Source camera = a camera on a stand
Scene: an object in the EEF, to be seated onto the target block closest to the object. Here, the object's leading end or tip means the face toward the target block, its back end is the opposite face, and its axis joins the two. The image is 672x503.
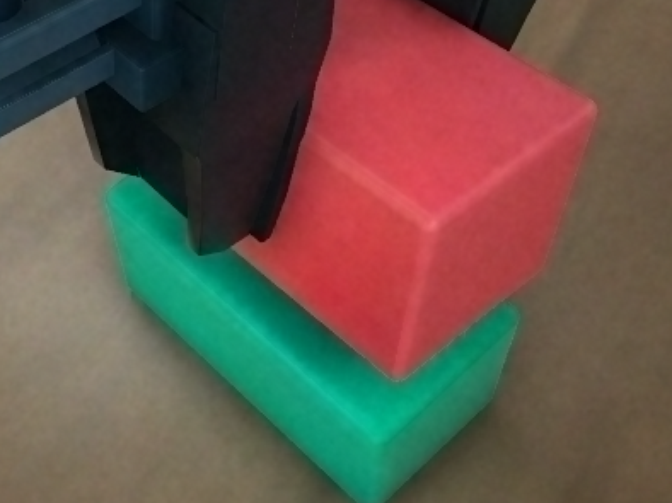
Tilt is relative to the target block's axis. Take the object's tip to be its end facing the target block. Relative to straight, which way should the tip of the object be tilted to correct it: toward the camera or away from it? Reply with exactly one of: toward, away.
away
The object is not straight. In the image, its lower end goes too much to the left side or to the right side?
left
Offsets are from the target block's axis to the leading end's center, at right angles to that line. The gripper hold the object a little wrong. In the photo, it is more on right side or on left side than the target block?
Right side
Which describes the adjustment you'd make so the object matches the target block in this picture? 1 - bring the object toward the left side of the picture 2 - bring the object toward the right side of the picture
1
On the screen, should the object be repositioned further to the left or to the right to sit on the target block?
It should be repositioned further to the left.
